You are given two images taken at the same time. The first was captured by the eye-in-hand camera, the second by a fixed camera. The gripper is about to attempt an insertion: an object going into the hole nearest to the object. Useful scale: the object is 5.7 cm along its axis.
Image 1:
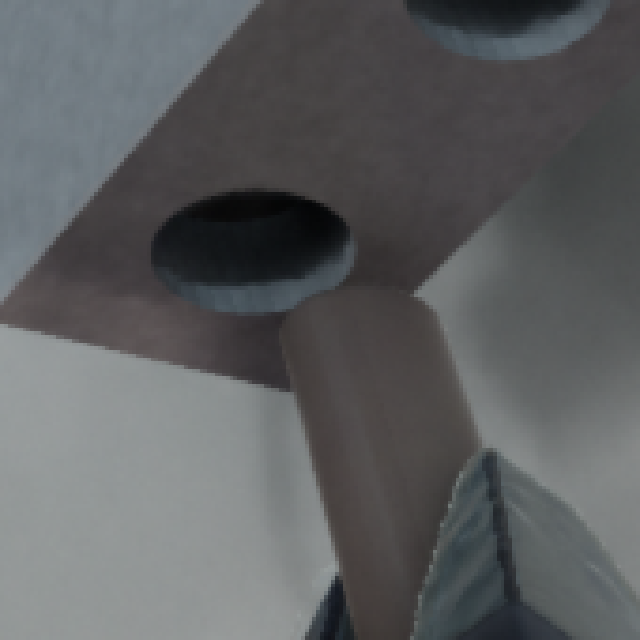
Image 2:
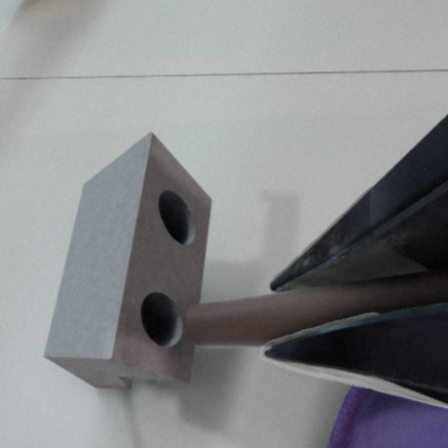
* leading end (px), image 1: [361, 329]
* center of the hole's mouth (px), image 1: [255, 254]
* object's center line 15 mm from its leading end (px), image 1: [407, 478]
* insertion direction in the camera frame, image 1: [-0.27, -0.67, 0.69]
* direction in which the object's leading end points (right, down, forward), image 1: [-0.25, -0.67, 0.69]
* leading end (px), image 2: [199, 326]
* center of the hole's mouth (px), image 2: [163, 320]
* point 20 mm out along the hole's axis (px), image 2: [232, 312]
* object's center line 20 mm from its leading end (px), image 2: [275, 320]
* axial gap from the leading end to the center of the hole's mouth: 0.0060 m
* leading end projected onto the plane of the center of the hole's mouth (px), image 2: [182, 327]
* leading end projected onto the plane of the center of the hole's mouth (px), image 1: [344, 275]
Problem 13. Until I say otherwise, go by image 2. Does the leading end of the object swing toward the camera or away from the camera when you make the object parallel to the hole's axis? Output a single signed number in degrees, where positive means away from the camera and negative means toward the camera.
-1
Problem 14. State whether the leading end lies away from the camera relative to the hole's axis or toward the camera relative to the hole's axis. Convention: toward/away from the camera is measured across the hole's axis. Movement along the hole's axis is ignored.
away
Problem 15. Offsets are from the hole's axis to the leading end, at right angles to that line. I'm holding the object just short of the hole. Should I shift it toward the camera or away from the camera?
I should shift it toward the camera.
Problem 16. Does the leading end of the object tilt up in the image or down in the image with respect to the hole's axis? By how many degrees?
0°
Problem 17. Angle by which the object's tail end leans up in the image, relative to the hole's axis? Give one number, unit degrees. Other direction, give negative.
0
